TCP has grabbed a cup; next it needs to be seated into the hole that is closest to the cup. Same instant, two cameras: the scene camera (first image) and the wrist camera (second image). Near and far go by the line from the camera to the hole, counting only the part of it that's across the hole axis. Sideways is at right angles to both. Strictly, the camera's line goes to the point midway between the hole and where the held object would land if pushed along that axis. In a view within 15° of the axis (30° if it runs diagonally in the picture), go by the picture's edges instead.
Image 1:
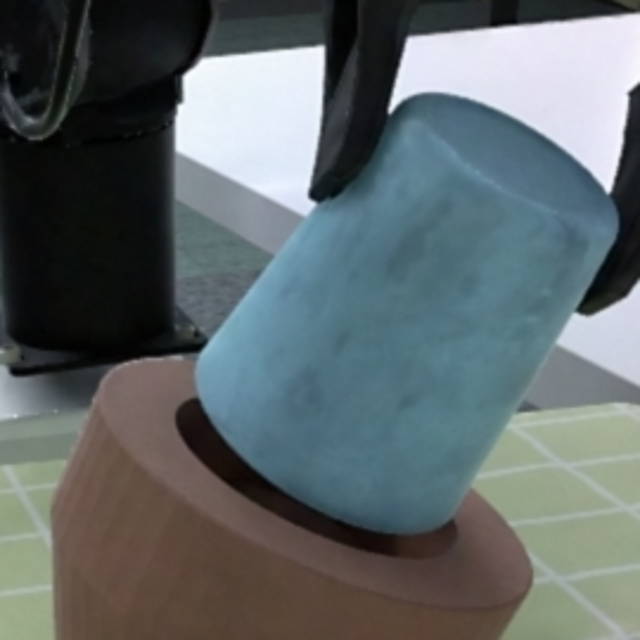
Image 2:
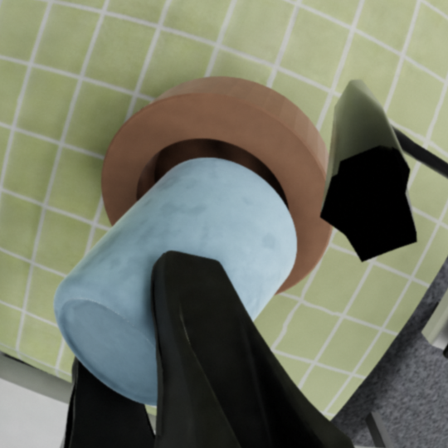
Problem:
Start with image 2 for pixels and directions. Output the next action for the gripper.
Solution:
Tilt the cup's tail end 11° to the right, pivoting on its leading end. Move the cup 8.5 mm to the left and 2.1 mm nearer to the camera. Then slide it straight in.
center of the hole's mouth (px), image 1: [316, 472]
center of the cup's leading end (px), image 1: [327, 431]
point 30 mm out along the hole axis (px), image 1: [370, 368]
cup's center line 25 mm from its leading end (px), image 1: [379, 355]
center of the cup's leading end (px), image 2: [219, 233]
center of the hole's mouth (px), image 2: [209, 213]
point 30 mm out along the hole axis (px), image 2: [190, 250]
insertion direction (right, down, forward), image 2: [0.35, -0.56, 0.75]
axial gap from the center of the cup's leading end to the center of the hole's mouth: 8.1 mm
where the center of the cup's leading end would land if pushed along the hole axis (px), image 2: [223, 224]
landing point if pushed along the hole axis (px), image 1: [313, 458]
